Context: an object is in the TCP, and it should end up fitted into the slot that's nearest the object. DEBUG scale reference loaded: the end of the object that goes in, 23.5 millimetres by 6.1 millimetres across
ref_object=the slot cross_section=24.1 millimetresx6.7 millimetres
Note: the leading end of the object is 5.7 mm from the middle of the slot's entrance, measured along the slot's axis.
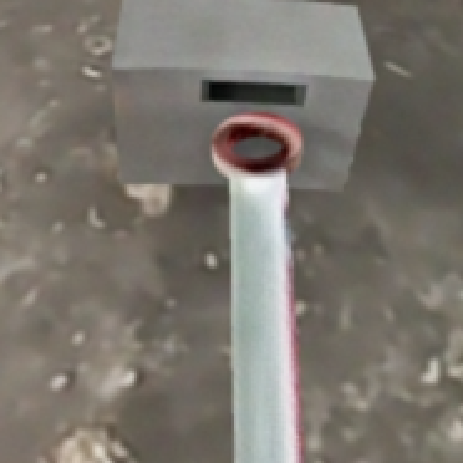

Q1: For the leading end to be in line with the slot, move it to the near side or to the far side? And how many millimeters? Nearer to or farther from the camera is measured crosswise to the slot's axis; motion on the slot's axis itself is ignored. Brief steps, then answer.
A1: Leading end at (255, 120), slot at (253, 92)
Gap along the axis ≈ 5.7 mm
Pushed straight in, it lands at (254, 107)
Its miss has a component of 15.5 px to the far side
Scale that way ≈ 2.69 px/mm
Offset = 15.5 / 2.69 = 5.8 mm
Answer: near side, 5.8 mm

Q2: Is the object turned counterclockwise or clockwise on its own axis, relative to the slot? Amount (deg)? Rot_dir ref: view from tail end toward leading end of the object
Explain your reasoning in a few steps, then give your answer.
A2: Across its leading end, its midline runs from (235, 121) to (275, 119)
Matched to the slot, that would run from (235, 119) to (275, 121)
So it's rolled about 7° counterclockwise
Answer: counterclockwise, 7°
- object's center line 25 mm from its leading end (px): (258, 181)
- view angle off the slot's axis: 38°
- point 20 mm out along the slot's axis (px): (256, 137)
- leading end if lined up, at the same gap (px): (254, 104)
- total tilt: 0°
